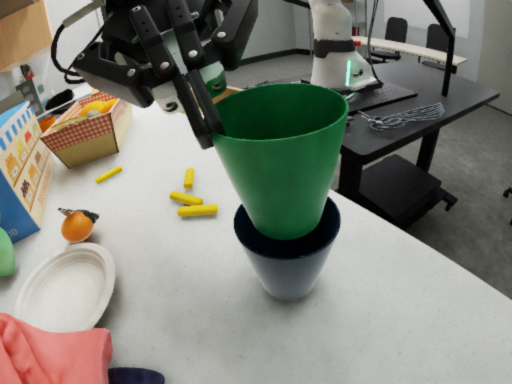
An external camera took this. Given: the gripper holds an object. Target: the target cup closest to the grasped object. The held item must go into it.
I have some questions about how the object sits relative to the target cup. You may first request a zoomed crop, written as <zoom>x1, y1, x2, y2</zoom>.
<zoom>130, 20, 380, 270</zoom>
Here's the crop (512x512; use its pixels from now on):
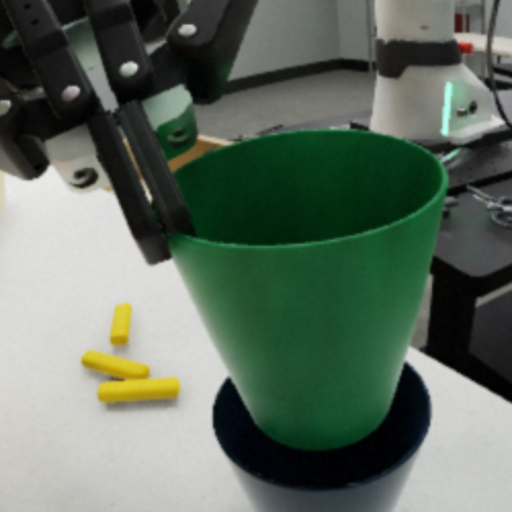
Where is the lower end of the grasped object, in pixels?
(319, 394)
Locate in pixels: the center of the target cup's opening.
(321, 401)
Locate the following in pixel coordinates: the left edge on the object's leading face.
(248, 399)
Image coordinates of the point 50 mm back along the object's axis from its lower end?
(307, 276)
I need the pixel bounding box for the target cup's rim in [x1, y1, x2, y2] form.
[216, 337, 426, 486]
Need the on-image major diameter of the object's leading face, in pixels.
144 px
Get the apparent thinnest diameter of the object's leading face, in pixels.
103 px
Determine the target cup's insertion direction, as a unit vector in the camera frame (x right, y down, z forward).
[0.10, 0.78, 0.62]
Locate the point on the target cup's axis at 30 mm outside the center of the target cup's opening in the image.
(319, 335)
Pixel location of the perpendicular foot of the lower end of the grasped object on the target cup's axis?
(321, 395)
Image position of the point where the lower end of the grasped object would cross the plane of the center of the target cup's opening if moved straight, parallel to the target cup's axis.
(320, 401)
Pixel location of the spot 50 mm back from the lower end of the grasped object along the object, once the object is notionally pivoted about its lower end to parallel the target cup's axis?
(314, 272)
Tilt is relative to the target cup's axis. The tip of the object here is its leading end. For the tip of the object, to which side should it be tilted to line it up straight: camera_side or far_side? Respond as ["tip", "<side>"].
["tip", "camera_side"]
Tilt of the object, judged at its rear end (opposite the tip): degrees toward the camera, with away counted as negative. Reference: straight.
2°
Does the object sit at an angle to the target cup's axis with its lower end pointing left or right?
right
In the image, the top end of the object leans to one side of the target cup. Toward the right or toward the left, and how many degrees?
Toward the left, 2°
